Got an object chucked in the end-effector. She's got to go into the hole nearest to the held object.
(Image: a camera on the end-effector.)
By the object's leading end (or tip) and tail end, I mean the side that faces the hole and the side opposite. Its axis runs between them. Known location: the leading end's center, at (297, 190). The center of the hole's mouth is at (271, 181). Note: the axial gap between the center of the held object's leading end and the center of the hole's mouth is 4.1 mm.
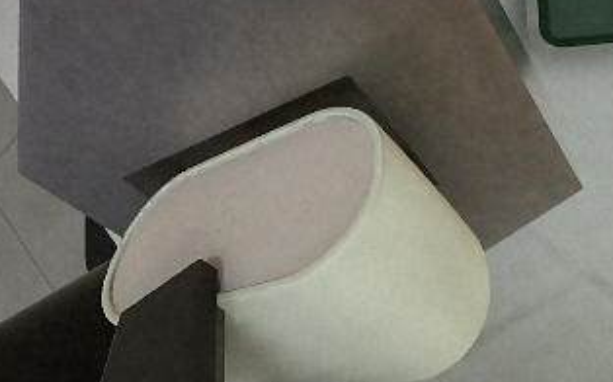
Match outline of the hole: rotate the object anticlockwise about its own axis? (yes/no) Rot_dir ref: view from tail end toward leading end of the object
No
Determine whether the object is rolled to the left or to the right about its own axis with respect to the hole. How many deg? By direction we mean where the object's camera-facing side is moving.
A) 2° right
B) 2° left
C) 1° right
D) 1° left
B
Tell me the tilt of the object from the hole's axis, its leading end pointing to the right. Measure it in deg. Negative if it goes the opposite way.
+1
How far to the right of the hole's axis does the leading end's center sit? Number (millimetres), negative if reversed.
+7.2
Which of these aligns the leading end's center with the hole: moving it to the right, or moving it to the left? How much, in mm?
7.2 mm left
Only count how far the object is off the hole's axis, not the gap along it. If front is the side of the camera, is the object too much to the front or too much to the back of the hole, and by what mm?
Too much to the front, 4.1 mm.
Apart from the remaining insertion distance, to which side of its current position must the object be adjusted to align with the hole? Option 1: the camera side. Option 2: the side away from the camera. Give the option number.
2
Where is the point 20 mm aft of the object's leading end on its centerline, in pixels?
(285, 263)
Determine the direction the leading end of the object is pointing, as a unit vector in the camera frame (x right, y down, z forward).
[0.13, -0.66, 0.74]
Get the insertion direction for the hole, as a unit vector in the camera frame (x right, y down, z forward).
[0.12, -0.67, 0.73]
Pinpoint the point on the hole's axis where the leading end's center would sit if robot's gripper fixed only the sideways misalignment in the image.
(268, 194)
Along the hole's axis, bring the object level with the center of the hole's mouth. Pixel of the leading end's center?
(299, 177)
